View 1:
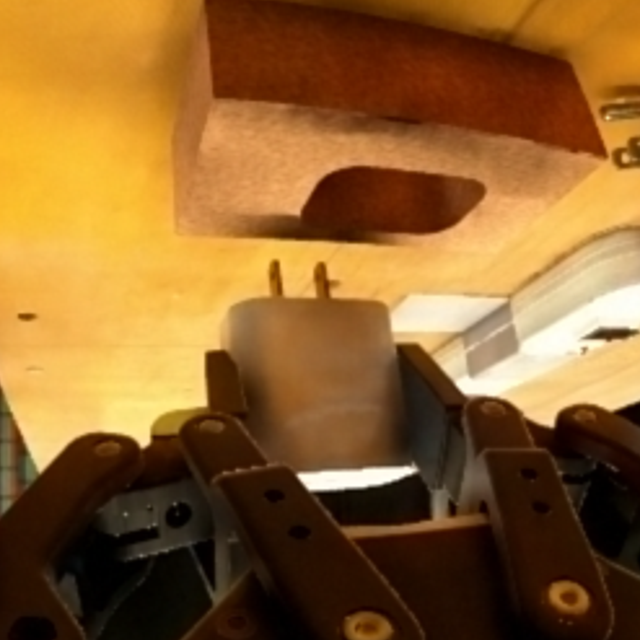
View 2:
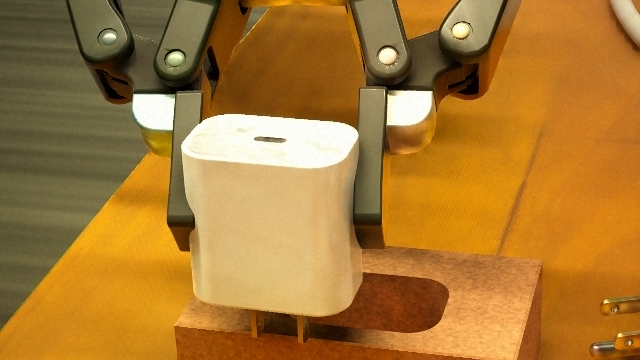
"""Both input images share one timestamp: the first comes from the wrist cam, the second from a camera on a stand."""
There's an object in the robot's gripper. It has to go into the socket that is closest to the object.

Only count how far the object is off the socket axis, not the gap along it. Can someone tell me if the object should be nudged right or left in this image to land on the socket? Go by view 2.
It should be nudged right.
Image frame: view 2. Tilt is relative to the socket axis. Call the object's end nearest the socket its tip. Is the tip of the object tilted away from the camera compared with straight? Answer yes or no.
no
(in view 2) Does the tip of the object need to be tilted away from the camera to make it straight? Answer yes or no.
yes
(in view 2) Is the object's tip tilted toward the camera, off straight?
Yes.
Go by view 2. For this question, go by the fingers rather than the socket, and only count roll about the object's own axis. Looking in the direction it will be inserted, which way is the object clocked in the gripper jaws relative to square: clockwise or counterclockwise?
Clockwise
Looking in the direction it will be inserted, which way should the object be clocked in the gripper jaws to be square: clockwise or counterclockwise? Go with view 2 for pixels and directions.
Counterclockwise
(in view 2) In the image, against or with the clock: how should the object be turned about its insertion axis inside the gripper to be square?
against the clock
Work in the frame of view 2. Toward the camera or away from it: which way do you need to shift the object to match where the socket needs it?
Away
